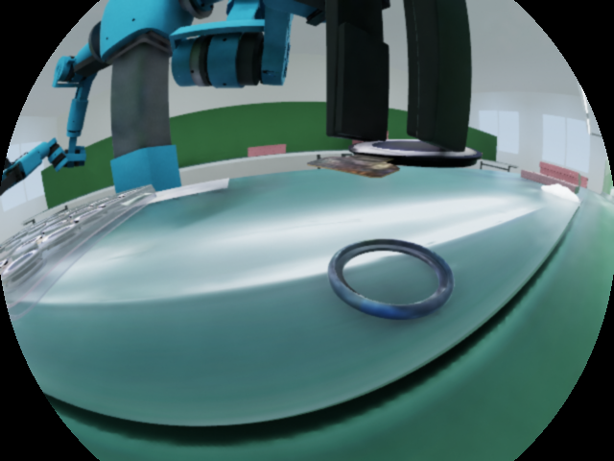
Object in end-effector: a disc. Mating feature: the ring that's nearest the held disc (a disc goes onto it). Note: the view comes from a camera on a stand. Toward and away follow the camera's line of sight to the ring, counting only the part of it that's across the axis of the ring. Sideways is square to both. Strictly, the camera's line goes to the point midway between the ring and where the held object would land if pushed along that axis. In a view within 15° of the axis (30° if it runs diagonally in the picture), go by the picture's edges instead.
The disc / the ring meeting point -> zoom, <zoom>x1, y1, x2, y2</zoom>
<zoom>270, 80, 560, 370</zoom>
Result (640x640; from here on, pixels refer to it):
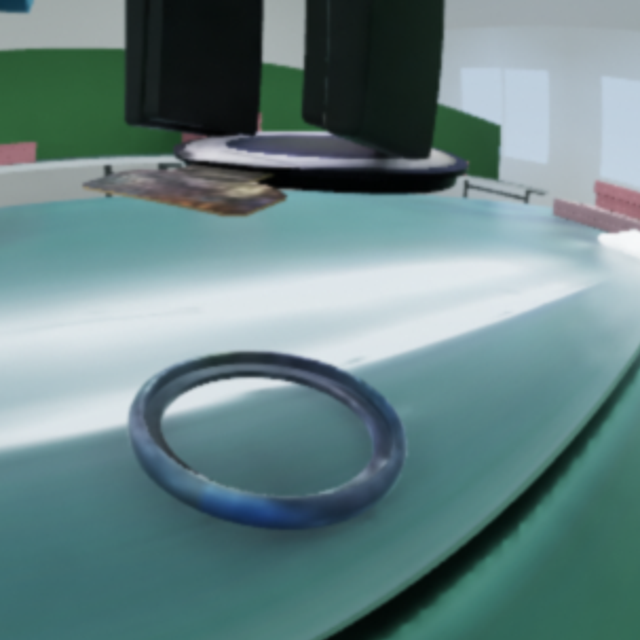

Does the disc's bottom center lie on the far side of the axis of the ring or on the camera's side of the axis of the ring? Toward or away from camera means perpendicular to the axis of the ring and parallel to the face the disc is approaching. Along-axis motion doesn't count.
Camera's side

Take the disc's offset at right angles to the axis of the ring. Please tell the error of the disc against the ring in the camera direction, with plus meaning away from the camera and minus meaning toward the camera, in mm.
-4.1 mm

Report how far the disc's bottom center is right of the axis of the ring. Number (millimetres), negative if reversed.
0.5

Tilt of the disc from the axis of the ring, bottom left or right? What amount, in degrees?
Right, 2 degrees

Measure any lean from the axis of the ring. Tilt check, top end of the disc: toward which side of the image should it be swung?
Right

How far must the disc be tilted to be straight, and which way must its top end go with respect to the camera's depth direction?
7 degrees, top end away from the camera

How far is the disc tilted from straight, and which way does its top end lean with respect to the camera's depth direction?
7 degrees, top end toward the camera
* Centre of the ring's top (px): x=271, y=407
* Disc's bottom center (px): x=295, y=168
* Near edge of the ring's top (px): x=253, y=504
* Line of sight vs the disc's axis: 81 degrees
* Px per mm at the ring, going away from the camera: 3.0
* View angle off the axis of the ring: 59 degrees
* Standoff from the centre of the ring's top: 39.4 mm
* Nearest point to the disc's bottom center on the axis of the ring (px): x=292, y=167
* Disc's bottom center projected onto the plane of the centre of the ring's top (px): x=272, y=421
